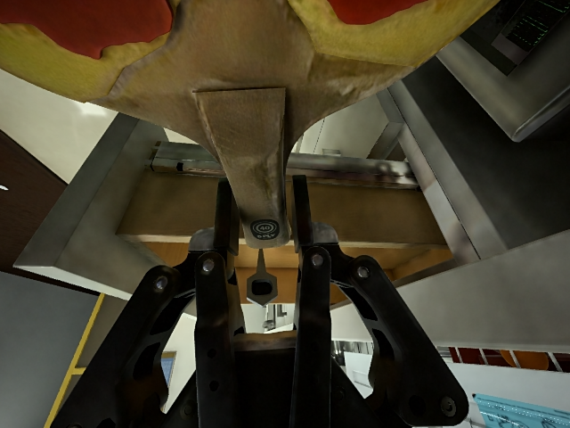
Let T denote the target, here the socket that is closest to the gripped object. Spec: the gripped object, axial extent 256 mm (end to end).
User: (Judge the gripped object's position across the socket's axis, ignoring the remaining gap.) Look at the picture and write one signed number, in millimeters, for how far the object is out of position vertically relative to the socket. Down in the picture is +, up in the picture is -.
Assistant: +4.3 mm
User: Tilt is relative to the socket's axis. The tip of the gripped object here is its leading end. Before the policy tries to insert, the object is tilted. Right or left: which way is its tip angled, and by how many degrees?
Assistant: Right, 6 degrees
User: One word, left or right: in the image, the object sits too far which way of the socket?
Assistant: right
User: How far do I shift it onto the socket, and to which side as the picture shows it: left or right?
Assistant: 2.5 mm to the left
